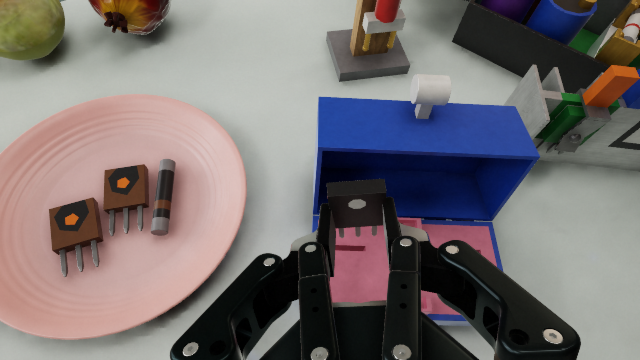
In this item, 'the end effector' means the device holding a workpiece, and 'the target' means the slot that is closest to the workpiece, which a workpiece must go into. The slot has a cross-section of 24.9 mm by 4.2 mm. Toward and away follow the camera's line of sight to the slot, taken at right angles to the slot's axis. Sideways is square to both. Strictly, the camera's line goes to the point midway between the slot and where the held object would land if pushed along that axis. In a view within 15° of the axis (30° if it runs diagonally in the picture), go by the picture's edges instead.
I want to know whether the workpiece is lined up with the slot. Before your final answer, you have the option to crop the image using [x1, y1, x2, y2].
[320, 170, 440, 290]
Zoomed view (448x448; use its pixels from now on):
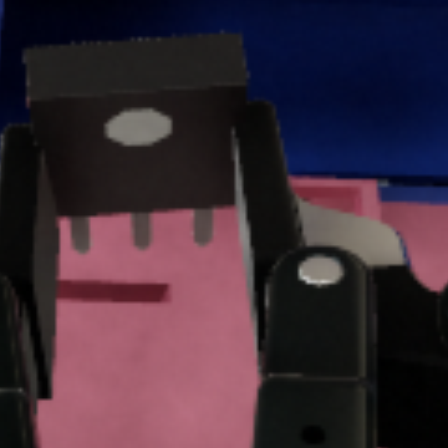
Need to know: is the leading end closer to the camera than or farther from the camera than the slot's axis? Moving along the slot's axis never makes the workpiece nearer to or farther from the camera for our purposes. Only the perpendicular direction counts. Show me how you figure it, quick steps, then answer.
Leading end at (142, 248), slot at (105, 291)
Gap along the axis ≈ 34.5 mm
Pushed straight in, it lands at (116, 313)
Its miss has a component of 16.2 px closer to the camera
Scale that way ≈ 4.99 px/mm
Offset = 16.2 / 4.99 = 3.2 mm
Answer: closer
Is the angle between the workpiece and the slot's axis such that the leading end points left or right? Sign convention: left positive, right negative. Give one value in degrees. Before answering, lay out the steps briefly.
Leading end at (142, 248)
50 mm back along its center line: (135, 81)
If it were straight, that would be at (194, 117)
The difference has a component of 68.5 px left
At about 7.29 px/mm, that's 68.5 / 7.29 = 9.4 mm
Its upper end leans asin(9.4 / 50) = 11° that way, so its leading end points right
Answer: -11
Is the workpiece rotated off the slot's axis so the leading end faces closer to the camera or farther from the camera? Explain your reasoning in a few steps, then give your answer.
If it were straight, the workpiece would be seen about 23° from end-on
It's seen about 27° from end-on
Its upper end leans 27 - 23 = 4° farther from the camera, so its leading end points closer to the camera
Answer: closer
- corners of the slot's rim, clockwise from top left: (40, 278), (169, 283), (170, 304), (40, 300)
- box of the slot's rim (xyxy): [40, 278, 170, 304]
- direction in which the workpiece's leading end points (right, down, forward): [0.10, 0.59, 0.80]
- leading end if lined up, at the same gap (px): (130, 224)
